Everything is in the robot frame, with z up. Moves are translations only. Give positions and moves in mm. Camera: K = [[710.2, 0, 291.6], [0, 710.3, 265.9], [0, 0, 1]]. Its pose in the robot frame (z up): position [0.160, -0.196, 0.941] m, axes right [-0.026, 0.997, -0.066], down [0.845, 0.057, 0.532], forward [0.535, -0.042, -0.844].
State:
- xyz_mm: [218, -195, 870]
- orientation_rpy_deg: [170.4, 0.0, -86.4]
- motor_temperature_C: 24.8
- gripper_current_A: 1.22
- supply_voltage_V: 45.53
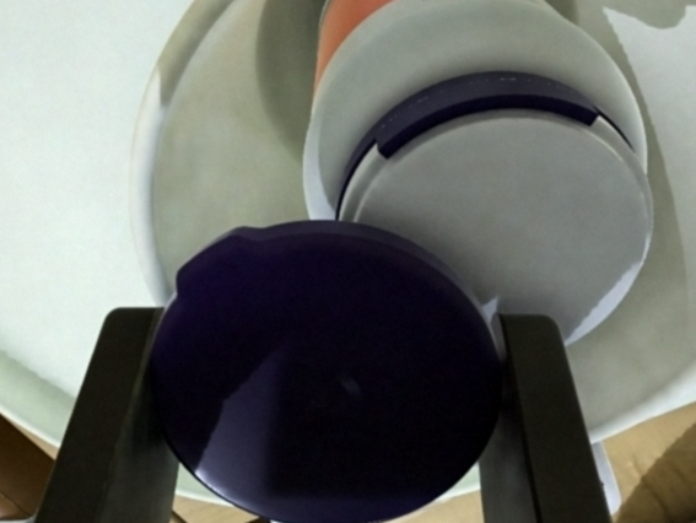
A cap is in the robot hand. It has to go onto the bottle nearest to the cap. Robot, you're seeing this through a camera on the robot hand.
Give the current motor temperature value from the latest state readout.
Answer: 24.8 C

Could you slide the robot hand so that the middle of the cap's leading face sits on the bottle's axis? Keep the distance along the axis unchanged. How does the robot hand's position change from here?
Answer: [-9, 20, 0]

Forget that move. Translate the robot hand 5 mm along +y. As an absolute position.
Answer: [218, -190, 870]
